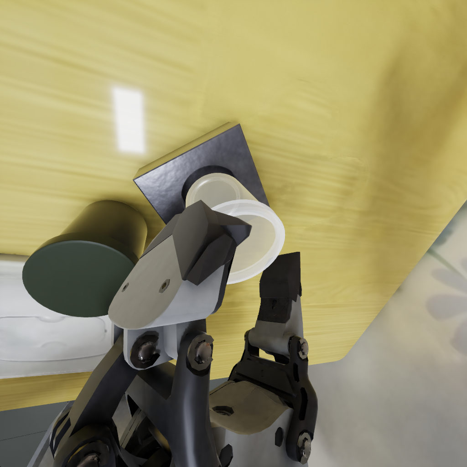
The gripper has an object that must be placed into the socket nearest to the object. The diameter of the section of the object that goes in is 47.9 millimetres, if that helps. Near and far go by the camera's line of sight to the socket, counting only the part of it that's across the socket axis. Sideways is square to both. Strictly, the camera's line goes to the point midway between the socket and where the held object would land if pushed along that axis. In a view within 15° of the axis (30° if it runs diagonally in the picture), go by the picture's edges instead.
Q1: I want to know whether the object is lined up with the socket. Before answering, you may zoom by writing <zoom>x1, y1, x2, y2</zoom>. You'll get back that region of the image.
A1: <zoom>160, 120, 310, 270</zoom>
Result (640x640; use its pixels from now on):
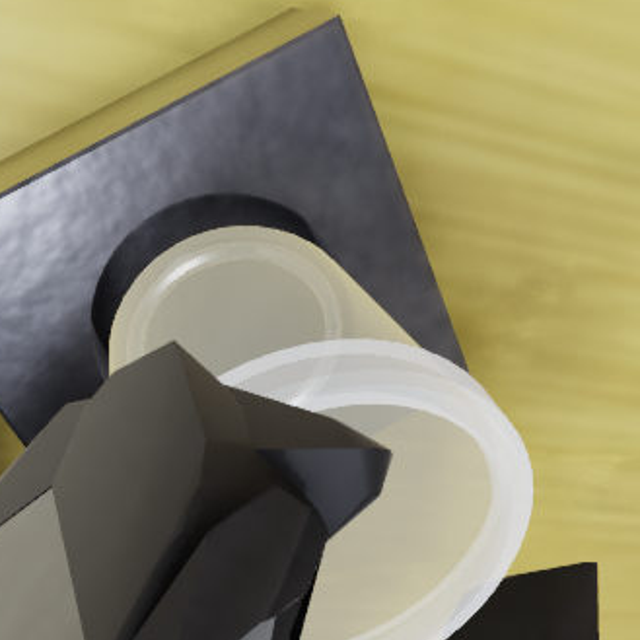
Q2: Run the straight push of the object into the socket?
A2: No. Tilt the object's back end 10 degrees towards the camera, pivoting on its leading end. Shift the object 0.6 mm left. Then slide it straight in.
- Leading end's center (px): (235, 340)
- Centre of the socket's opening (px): (226, 329)
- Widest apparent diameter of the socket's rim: 265 px
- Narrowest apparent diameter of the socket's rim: 250 px
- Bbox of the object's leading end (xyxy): [110, 222, 350, 439]
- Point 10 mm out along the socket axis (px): (235, 348)
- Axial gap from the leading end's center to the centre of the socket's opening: 7.5 mm
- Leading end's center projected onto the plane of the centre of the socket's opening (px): (228, 325)
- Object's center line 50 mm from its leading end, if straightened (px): (301, 475)
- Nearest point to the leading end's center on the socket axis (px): (233, 343)
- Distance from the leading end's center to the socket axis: 0.7 mm
